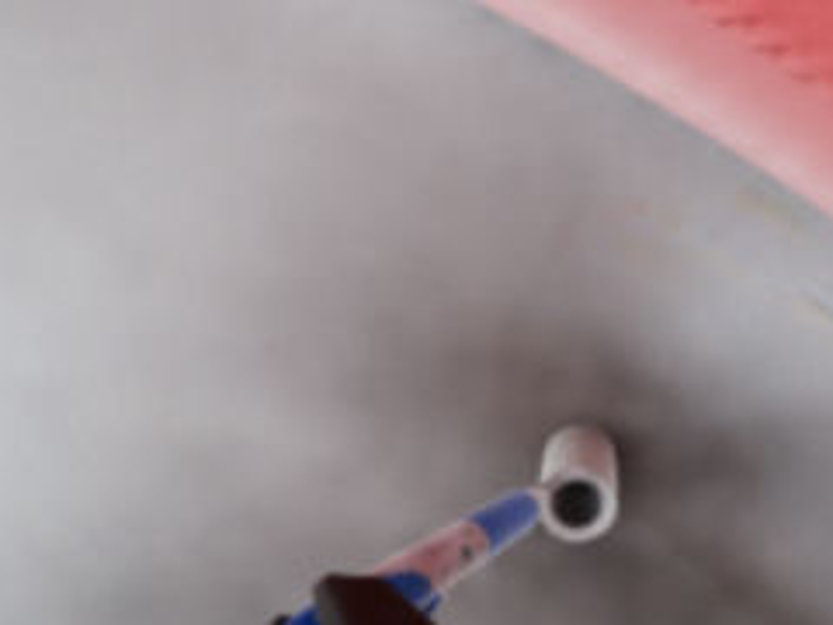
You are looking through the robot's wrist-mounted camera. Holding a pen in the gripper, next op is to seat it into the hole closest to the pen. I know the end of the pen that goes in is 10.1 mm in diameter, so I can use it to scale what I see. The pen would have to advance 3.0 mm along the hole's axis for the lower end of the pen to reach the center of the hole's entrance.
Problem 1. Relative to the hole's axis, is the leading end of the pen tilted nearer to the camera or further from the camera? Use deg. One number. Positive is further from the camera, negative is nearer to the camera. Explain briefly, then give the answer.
Leading end at (541, 496)
50 mm back along its center line: (483, 534)
If it were straight, that would be at (527, 576)
The difference has a component of 32.8 px nearer to the camera
At about 4.27 px/mm, that's 32.8 / 4.27 = 7.7 mm
Its rear end leans asin(7.7 / 50) = 9° that way, so its leading end points further from the camera
Answer: 9

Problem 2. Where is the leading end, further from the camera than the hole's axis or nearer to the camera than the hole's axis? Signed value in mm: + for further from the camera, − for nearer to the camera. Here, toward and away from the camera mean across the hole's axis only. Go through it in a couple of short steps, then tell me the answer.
Leading end at (541, 496), hole at (576, 504)
Gap along the axis ≈ 3.0 mm
Pushed straight in, it lands at (542, 492)
Its miss has a component of 7.7 px nearer to the camera
Scale that way ≈ 3.51 px/mm
Offset = 7.7 / 3.51 = 2.2 mm
Answer: -2.2

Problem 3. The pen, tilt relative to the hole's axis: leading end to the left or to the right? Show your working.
Leading end at (541, 496)
50 mm back along its center line: (483, 534)
If it were straight, that would be at (527, 576)
The difference has a component of 48.6 px to the left
At about 4.69 px/mm, that's 48.6 / 4.69 = 10.4 mm
Its rear end leans asin(10.4 / 50) = 12° that way, so its leading end points to the right
Answer: Right

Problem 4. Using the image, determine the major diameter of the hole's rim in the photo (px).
49

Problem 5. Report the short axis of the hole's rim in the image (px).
45

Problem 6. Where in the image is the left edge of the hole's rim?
(552, 501)

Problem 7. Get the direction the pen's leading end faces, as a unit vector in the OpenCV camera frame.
[0.25, -0.08, 0.97]

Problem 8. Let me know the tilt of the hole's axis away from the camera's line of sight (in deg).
21
